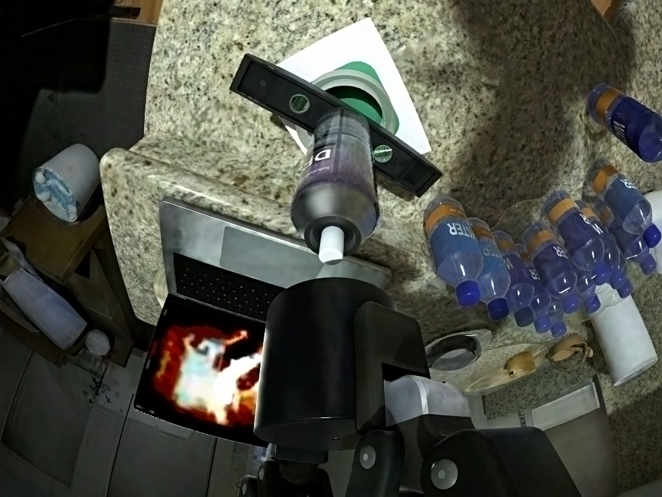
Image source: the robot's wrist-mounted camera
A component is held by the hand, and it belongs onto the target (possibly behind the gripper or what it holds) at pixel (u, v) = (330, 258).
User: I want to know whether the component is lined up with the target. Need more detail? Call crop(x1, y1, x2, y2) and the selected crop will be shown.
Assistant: crop(220, 200, 480, 460)
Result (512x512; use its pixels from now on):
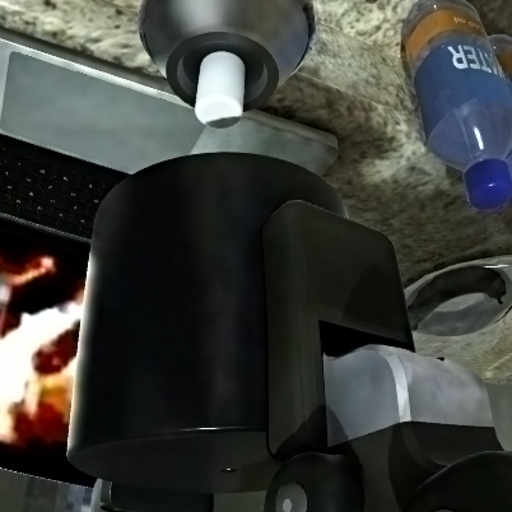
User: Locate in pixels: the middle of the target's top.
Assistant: (218, 115)
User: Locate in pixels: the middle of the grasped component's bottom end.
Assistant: (221, 238)
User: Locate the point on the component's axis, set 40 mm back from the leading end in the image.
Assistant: (228, 432)
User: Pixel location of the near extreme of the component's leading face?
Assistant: (229, 151)
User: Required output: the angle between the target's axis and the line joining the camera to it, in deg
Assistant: 47.8 deg
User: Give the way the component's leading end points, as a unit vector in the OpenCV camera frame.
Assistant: [-0.03, -0.65, 0.76]
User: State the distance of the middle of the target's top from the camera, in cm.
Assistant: 13.9 cm
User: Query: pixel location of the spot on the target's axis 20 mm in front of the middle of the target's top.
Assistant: (212, 181)
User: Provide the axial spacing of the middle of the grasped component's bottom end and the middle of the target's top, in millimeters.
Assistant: 36.5 mm
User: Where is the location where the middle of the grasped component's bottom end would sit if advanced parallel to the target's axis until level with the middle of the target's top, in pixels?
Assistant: (231, 106)
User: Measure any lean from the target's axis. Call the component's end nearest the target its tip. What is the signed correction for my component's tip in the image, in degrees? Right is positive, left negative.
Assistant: 5.1°
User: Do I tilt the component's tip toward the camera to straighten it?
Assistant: Yes.
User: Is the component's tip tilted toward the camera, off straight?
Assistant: No.
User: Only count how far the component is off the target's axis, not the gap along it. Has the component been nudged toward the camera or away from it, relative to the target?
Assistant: Toward it
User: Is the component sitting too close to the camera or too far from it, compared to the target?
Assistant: Too close
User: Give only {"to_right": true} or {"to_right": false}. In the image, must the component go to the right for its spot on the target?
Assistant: {"to_right": false}
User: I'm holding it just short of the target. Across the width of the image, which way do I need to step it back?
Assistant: To the left.
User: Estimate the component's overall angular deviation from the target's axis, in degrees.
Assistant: 7.4 deg
